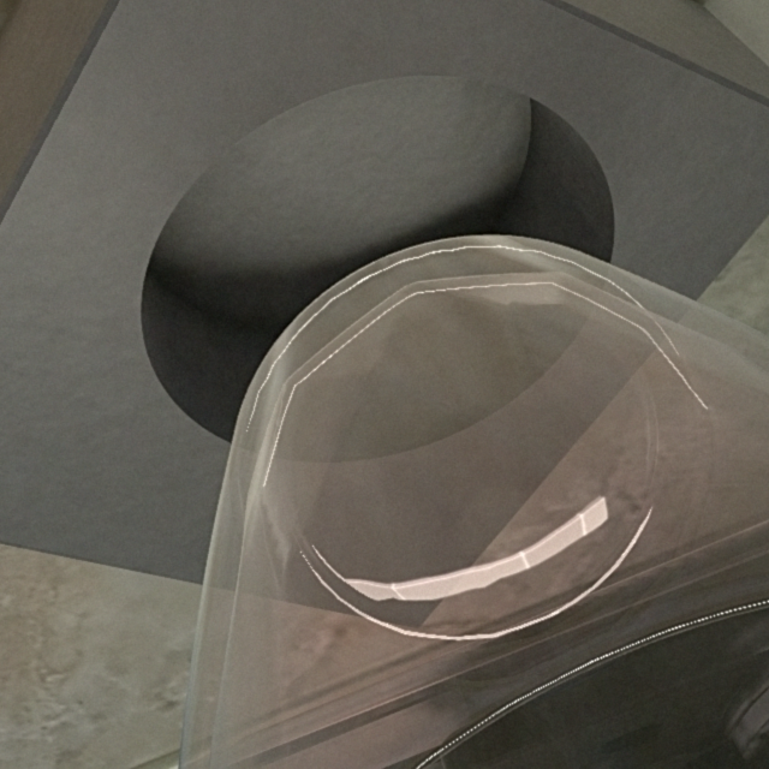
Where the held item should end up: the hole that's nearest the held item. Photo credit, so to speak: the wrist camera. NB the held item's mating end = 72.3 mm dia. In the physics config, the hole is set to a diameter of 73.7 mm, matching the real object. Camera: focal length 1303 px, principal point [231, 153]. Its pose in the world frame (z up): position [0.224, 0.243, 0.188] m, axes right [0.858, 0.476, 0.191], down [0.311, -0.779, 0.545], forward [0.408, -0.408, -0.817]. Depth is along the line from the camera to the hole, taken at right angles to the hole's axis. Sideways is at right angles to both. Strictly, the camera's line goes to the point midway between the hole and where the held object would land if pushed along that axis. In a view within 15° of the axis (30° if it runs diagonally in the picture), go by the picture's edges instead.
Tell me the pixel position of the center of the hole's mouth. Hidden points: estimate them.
[383, 288]
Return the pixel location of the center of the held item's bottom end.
[468, 459]
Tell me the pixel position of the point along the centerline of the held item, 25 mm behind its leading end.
[525, 568]
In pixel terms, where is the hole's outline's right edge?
[609, 187]
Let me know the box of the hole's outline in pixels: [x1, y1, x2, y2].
[140, 76, 614, 462]
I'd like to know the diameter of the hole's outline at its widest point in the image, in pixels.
492
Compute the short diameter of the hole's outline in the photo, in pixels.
361
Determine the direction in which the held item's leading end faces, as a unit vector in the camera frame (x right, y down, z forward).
[-0.07, -0.25, 0.97]
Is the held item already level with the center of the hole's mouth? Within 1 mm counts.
no
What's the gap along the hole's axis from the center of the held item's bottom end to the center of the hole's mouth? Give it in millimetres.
36.1 mm
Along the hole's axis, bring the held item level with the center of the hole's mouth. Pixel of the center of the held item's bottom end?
[387, 283]
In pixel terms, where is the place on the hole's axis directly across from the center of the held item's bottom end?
[463, 464]
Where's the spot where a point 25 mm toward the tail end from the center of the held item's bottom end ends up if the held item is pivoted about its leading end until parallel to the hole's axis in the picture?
[543, 622]
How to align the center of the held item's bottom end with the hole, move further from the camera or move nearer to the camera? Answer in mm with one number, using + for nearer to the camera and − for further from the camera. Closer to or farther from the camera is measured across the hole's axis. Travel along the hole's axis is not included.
-0.5
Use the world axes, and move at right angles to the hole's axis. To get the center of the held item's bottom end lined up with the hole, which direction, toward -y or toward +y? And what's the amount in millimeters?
1.0 mm -y
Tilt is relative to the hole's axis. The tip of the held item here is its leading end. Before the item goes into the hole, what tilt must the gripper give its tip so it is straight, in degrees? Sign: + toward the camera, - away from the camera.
+20°
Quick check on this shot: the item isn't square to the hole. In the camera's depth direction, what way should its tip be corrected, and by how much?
Toward the camera, 20°
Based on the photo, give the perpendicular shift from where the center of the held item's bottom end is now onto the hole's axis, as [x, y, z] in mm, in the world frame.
[-0.1, -1.0, 0.0]
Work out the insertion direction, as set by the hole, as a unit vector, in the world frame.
[0.00, 0.00, -1.00]
